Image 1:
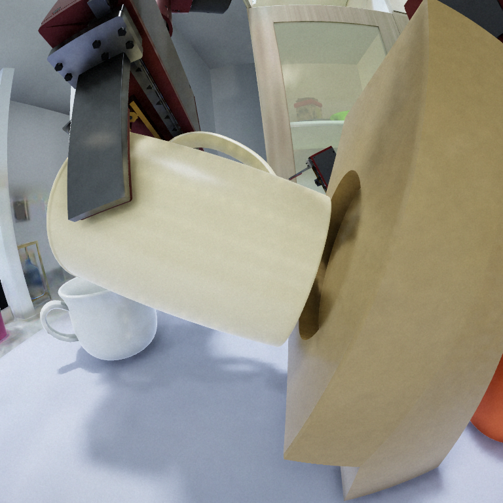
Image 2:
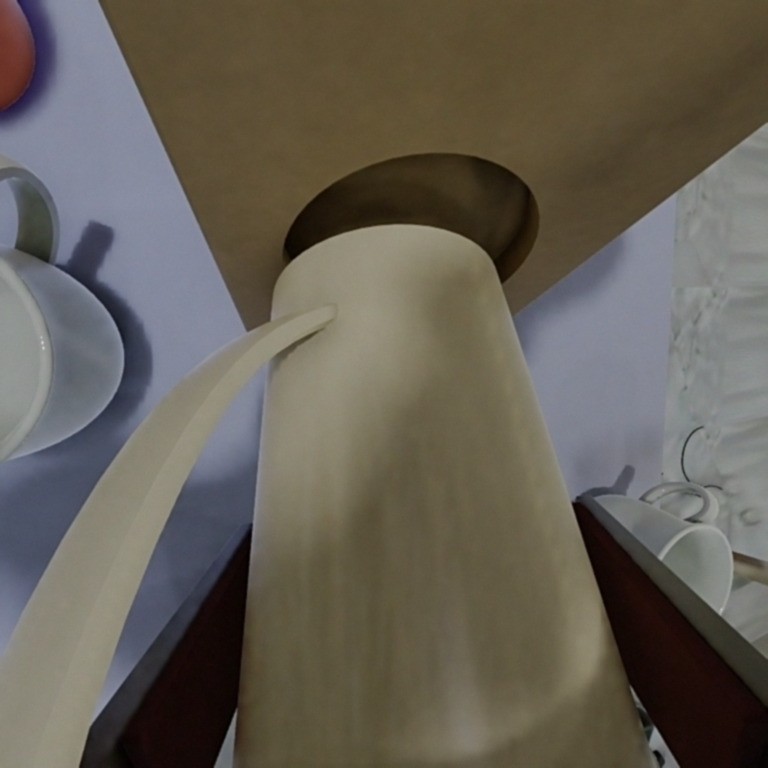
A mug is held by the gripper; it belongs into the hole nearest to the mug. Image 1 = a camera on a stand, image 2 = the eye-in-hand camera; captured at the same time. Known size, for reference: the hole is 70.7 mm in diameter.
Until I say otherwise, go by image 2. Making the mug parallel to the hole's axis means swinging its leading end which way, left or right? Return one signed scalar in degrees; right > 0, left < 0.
-0.6

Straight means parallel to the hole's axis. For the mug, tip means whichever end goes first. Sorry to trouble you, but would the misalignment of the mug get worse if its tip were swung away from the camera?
Yes
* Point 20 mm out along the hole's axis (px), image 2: [417, 332]
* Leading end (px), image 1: [303, 272]
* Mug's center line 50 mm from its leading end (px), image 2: [403, 467]
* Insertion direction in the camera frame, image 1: [0.96, 0.28, -0.08]

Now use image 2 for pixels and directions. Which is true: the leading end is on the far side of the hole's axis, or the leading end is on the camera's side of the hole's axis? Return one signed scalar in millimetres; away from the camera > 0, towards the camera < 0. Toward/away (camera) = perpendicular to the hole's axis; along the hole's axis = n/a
9
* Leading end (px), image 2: [385, 306]
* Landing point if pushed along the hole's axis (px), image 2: [383, 290]
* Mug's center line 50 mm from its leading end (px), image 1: [197, 236]
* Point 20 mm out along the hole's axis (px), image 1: [278, 240]
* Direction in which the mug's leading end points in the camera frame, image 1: [0.94, 0.32, -0.10]

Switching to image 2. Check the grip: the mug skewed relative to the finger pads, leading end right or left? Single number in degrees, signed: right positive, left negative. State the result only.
-0.4
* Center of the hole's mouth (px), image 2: [408, 270]
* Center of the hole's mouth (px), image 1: [325, 254]
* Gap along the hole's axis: 6 mm
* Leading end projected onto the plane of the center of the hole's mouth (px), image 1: [315, 275]
